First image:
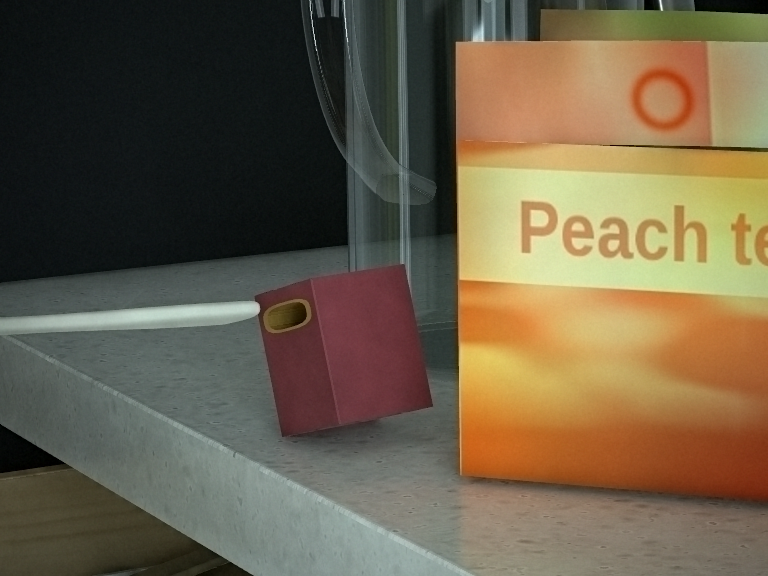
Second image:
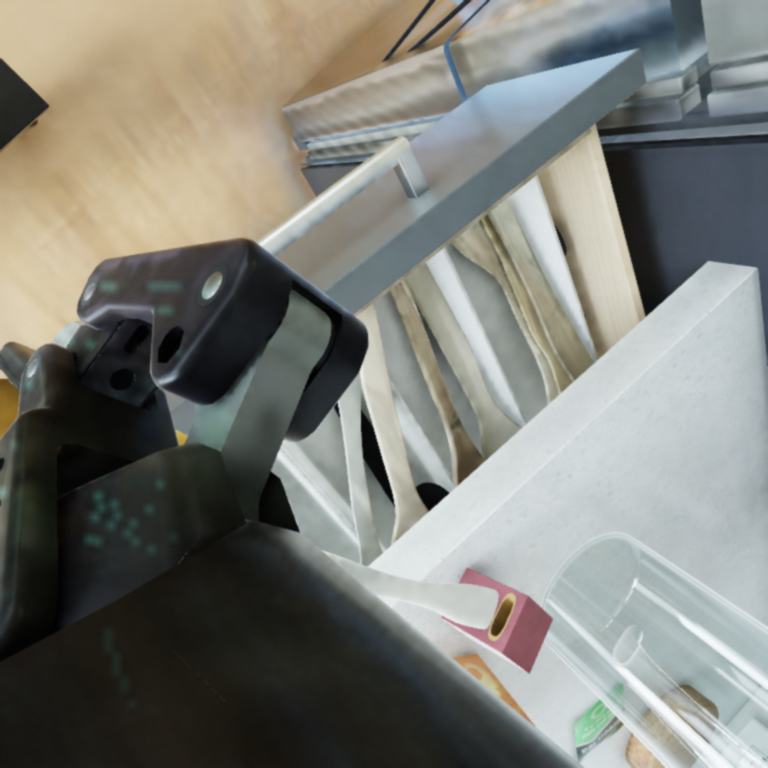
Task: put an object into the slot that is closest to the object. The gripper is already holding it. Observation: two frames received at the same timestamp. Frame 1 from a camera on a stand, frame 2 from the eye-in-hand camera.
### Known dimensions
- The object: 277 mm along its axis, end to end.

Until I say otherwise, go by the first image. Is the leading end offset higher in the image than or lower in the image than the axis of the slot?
higher
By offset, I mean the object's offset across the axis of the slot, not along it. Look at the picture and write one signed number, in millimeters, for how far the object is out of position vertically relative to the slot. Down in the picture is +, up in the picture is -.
-4 mm
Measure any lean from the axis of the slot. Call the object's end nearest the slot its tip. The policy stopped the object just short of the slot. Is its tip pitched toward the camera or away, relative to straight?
Its tip is pitched away from the camera.
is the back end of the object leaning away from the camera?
no
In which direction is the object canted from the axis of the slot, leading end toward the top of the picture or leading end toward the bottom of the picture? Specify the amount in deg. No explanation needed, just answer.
down, 4°
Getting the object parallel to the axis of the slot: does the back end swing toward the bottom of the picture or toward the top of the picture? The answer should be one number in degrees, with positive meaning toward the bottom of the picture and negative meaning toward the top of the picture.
4
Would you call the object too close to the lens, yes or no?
Yes
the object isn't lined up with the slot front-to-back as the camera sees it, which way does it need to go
back, away from the camera
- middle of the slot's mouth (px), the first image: (287, 316)
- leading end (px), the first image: (240, 312)
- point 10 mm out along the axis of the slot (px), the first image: (261, 320)
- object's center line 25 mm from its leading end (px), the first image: (186, 315)
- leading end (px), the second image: (491, 609)
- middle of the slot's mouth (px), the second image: (502, 616)
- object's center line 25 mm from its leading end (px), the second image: (468, 604)
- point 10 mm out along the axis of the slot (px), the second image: (494, 610)
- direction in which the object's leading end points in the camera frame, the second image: [0.65, 0.39, 0.65]
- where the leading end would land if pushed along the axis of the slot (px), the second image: (505, 621)
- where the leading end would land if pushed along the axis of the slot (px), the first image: (287, 305)
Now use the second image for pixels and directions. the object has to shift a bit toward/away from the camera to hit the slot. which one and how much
away, 4 mm
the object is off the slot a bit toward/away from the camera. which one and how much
toward, 4 mm
